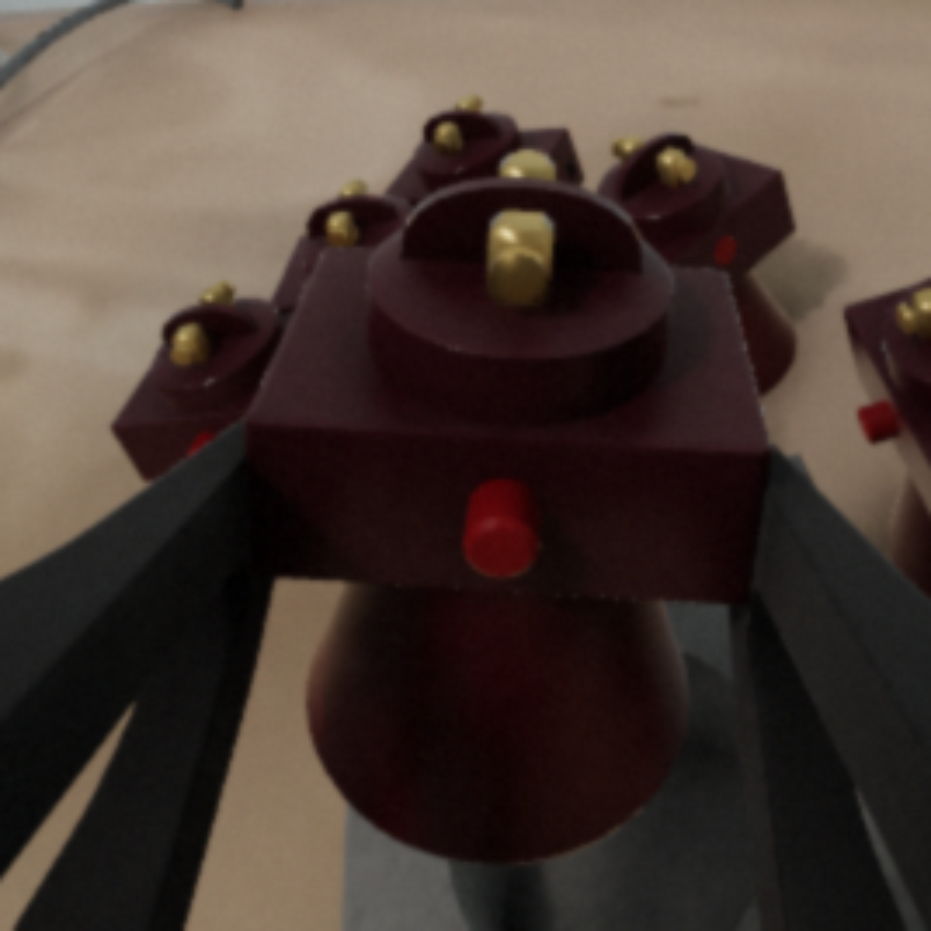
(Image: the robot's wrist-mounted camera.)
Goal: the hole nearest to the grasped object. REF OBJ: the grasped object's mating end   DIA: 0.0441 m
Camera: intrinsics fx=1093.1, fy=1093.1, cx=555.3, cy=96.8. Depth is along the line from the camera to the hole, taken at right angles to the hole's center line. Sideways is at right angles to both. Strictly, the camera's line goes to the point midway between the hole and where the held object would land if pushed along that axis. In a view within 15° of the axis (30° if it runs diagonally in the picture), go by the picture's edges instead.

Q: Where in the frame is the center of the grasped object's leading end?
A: (499, 678)

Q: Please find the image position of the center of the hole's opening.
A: (608, 798)

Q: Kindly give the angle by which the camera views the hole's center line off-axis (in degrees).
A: 33.2°

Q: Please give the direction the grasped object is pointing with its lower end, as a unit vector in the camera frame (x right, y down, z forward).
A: [-0.06, 0.94, 0.35]

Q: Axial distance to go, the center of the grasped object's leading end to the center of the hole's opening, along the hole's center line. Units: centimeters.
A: 3.38 cm

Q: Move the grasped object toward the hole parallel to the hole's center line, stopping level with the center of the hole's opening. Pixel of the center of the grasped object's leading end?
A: (579, 840)

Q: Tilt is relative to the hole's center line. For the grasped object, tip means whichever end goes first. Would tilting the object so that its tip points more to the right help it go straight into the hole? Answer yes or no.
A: yes

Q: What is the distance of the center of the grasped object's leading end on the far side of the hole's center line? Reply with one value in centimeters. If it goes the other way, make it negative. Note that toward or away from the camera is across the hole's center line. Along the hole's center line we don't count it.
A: -0.25

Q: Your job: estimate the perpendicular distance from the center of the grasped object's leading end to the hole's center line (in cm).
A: 0.62 cm
